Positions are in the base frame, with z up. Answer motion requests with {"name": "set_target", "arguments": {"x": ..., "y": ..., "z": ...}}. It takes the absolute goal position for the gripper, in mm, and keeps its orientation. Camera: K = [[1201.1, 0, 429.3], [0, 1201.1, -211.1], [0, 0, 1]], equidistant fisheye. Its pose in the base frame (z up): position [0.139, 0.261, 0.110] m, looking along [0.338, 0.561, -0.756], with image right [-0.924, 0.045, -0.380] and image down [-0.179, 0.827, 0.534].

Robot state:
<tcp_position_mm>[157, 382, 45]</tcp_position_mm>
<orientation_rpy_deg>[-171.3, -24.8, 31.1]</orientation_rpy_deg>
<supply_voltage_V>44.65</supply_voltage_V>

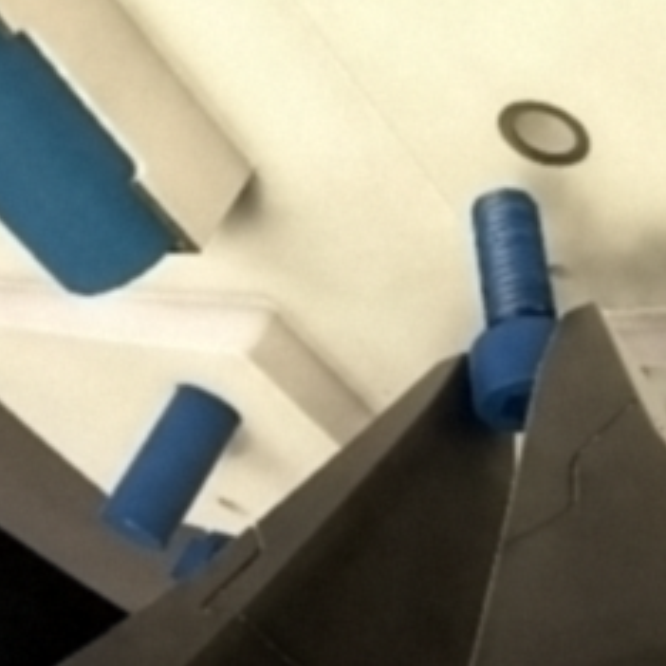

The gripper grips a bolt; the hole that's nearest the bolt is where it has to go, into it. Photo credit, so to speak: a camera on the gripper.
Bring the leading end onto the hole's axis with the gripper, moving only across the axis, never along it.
{"name": "set_target", "arguments": {"x": 156, "y": 382, "z": 45}}
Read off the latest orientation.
[-171.3, -24.8, 31.1]
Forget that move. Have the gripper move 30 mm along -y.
{"name": "set_target", "arguments": {"x": 157, "y": 352, "z": 45}}
